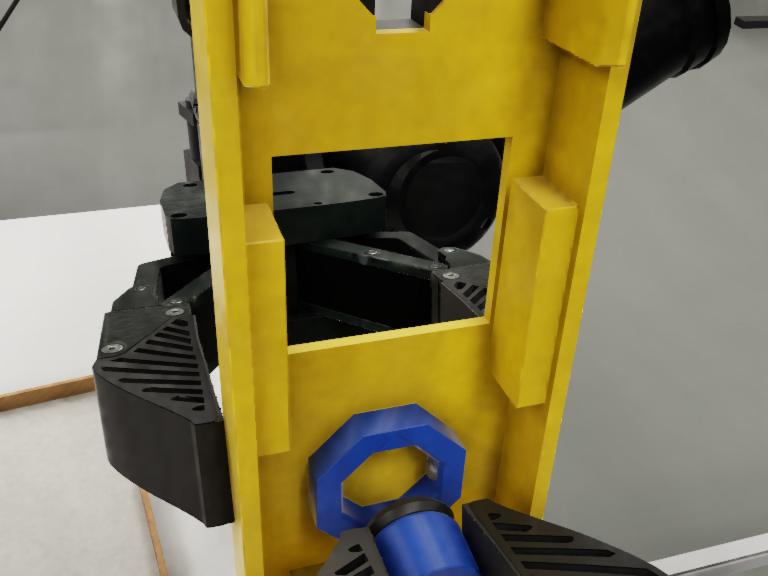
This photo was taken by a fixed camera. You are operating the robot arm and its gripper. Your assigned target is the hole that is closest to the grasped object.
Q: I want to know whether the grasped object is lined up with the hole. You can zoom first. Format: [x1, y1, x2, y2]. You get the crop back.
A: [260, 386, 450, 576]
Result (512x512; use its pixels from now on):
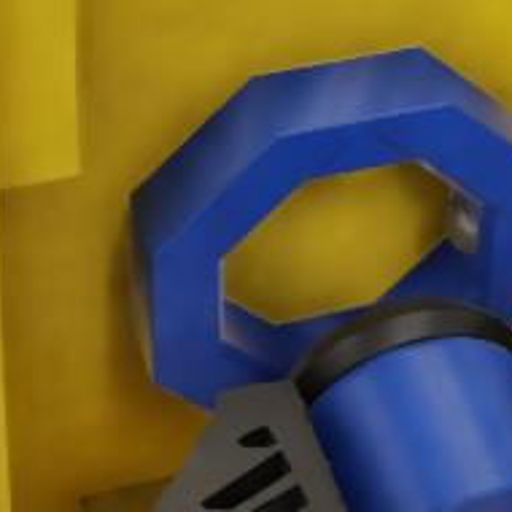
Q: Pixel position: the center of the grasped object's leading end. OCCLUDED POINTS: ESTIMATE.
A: (390, 371)
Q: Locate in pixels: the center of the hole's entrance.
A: (355, 281)
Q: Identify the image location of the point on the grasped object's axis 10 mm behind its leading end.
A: (430, 472)
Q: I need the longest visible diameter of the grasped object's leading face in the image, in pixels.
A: 249 px
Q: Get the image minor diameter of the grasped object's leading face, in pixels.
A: 138 px
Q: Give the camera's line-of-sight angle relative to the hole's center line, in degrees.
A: 48°
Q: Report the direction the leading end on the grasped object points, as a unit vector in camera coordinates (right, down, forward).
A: [-0.31, -0.60, 0.74]
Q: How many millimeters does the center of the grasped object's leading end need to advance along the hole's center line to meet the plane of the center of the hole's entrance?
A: 7.3 mm
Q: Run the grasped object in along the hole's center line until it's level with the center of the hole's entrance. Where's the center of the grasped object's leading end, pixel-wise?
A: (362, 310)
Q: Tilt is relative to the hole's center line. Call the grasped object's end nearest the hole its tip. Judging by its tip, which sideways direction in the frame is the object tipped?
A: Right
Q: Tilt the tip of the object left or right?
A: Left
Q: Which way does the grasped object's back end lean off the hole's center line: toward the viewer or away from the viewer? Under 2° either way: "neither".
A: away
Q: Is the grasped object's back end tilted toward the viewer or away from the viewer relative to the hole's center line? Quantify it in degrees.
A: away, 7°
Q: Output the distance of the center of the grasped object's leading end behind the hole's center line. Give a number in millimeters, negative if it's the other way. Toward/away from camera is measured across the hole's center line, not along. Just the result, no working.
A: 3.7
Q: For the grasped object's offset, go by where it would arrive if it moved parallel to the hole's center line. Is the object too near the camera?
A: No
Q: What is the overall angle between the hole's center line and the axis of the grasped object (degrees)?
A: 7°
